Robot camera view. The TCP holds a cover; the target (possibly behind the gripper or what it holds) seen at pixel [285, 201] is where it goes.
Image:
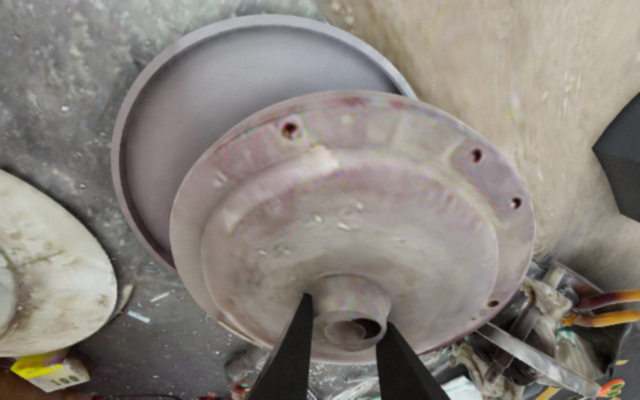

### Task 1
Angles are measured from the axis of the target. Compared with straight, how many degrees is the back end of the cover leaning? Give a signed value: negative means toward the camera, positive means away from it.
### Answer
+3.1°

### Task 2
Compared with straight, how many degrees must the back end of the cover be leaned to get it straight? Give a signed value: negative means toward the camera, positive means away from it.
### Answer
-3.1°

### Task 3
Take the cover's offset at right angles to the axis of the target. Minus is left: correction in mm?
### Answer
-30 mm

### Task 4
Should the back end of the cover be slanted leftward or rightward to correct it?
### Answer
It should be slanted rightward.

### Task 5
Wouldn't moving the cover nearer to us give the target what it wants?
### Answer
Yes
